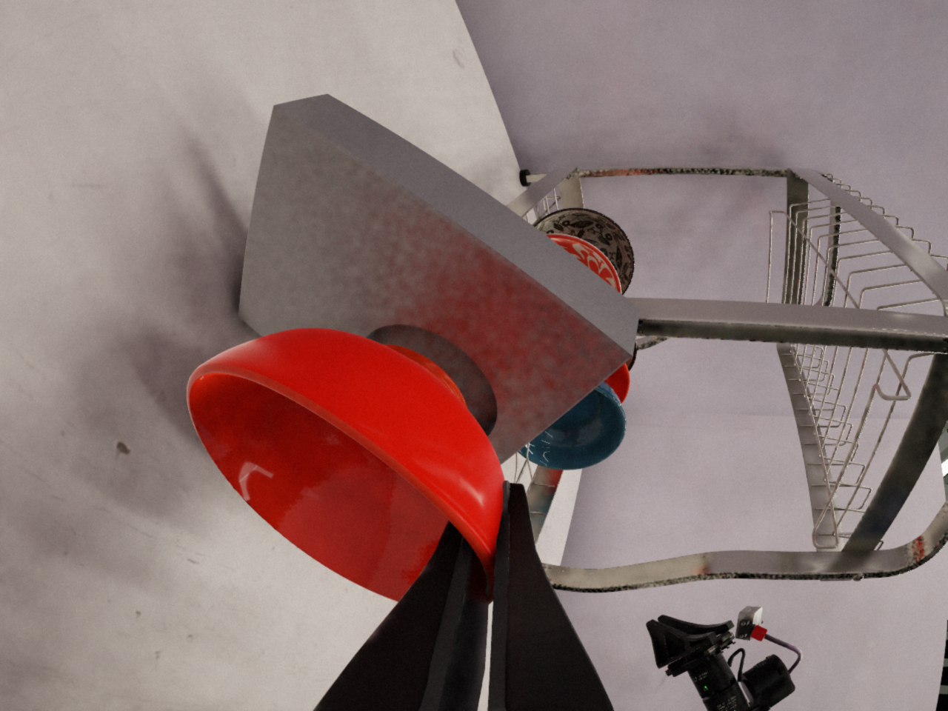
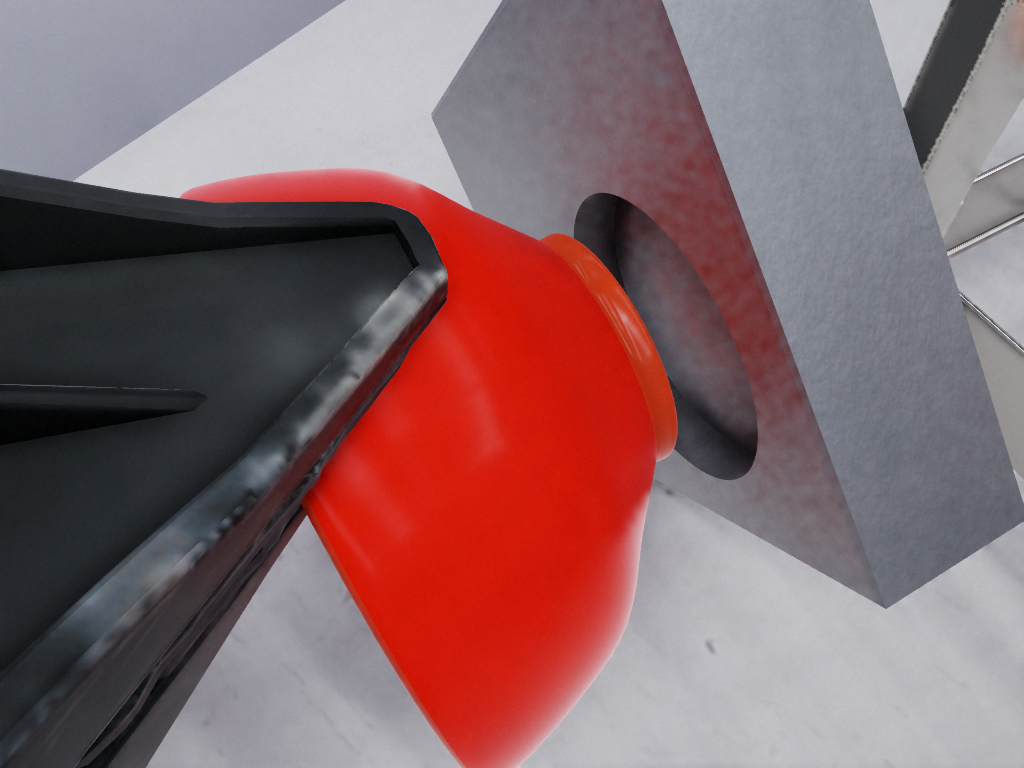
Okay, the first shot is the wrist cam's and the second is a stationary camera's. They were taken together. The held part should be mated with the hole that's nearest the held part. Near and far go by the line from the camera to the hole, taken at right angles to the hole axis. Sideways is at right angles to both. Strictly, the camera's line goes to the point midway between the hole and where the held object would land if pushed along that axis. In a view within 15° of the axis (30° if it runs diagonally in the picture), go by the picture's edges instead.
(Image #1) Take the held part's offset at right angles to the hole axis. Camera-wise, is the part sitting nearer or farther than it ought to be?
nearer

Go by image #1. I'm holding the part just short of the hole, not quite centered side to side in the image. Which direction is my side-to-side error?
Leftward.
